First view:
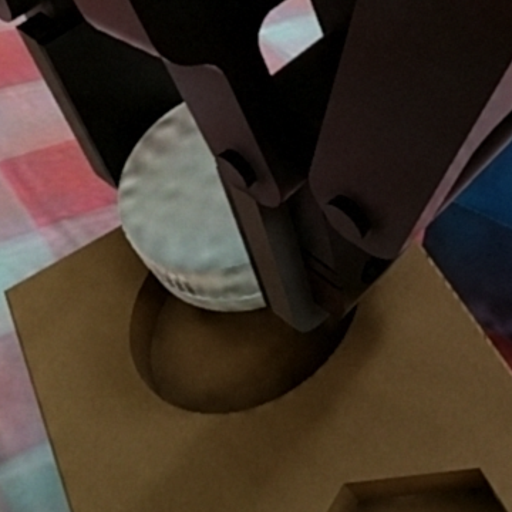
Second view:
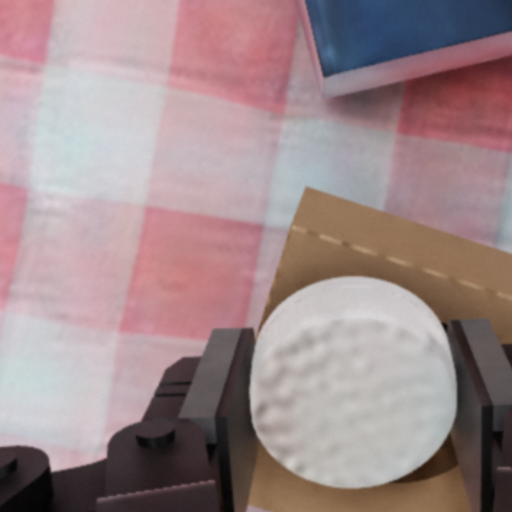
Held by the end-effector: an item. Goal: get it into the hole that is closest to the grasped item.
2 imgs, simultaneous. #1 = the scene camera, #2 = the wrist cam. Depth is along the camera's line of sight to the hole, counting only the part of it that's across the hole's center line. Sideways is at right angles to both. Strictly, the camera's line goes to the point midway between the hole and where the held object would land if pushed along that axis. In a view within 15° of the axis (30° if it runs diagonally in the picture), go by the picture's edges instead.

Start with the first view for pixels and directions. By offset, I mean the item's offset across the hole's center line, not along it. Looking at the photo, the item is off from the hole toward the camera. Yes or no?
No

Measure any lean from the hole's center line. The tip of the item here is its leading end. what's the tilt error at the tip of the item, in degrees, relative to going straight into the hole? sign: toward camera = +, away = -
-5°

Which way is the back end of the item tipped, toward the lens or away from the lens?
Toward the lens

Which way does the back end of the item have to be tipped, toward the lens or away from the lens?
Away from the lens

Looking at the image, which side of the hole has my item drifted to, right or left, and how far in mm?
Right, 8.6 mm

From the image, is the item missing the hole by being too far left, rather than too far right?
No
